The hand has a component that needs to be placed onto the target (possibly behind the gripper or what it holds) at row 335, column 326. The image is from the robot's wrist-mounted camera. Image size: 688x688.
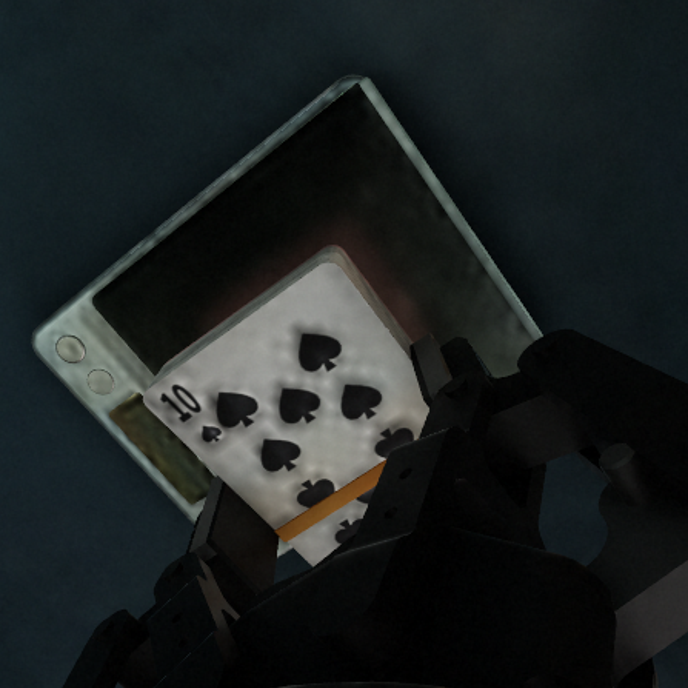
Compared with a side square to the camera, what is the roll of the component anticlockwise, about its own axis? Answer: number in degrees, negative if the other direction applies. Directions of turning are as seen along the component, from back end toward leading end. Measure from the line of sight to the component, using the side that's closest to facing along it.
27
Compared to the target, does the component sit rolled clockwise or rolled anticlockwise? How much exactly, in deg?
Clockwise, 1 degree
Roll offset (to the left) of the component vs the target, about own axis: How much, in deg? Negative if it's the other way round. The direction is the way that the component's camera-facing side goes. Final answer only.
-1
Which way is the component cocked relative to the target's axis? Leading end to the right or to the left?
Left
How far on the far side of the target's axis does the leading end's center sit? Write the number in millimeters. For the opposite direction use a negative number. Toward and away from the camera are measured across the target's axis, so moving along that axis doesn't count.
18.8
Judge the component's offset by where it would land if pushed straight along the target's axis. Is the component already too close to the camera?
No
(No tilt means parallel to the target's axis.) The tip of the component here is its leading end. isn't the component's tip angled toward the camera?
yes
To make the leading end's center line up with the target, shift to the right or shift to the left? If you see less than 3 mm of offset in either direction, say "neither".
Left
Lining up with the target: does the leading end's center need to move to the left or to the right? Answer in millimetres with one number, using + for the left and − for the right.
7.2
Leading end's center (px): (341, 420)
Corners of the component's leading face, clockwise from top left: (153, 370), (337, 236), (507, 464), (345, 562)
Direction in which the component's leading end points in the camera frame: [-0.09, -0.48, 0.87]
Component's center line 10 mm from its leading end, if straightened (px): (340, 435)
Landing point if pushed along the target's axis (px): (343, 398)
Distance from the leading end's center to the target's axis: 20.2 mm
